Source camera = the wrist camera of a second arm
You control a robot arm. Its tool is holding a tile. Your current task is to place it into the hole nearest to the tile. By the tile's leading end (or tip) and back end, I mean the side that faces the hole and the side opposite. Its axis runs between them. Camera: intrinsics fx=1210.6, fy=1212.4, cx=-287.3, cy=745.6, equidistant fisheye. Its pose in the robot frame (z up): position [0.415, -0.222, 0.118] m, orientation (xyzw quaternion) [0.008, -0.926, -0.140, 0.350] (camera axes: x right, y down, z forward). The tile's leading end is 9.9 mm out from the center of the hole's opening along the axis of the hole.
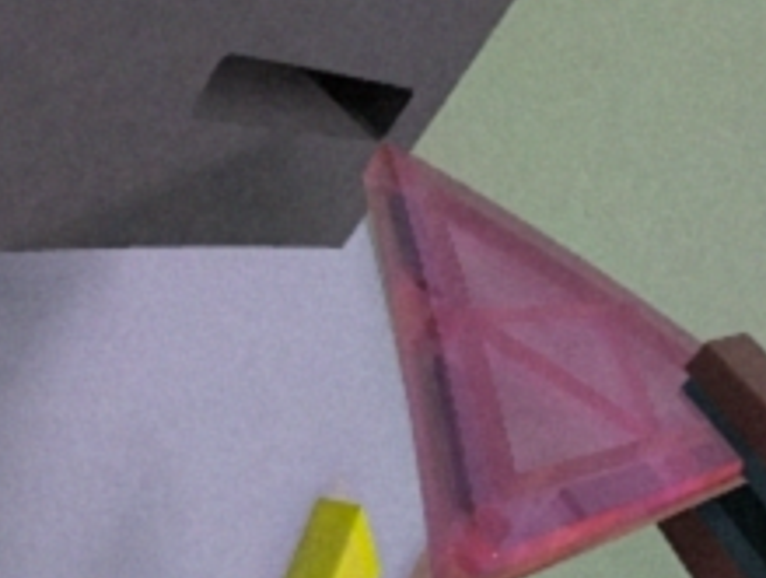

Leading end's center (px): [374, 159]
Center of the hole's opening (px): [312, 101]
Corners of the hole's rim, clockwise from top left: [224, 52], [416, 90], [380, 143], [186, 119]
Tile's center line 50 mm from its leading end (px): [677, 476]
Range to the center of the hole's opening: 15.5 cm
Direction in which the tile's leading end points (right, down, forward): [-0.42, -0.81, 0.42]
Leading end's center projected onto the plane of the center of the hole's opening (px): [320, 106]
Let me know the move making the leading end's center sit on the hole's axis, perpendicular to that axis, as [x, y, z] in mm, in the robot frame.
[2.2, 0.2, -0.2]
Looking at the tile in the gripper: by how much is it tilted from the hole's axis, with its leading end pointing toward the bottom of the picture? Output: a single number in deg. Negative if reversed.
+3
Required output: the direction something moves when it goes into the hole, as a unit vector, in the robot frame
[0.00, -0.67, -0.75]
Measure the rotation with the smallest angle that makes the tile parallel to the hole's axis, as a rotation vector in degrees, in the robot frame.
[-3, -1, 1]
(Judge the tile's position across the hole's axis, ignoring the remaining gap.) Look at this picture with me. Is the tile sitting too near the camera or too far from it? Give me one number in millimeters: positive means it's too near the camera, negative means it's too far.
-2.2 mm
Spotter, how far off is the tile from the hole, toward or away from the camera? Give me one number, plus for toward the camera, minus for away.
-2.2 mm
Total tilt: 4°
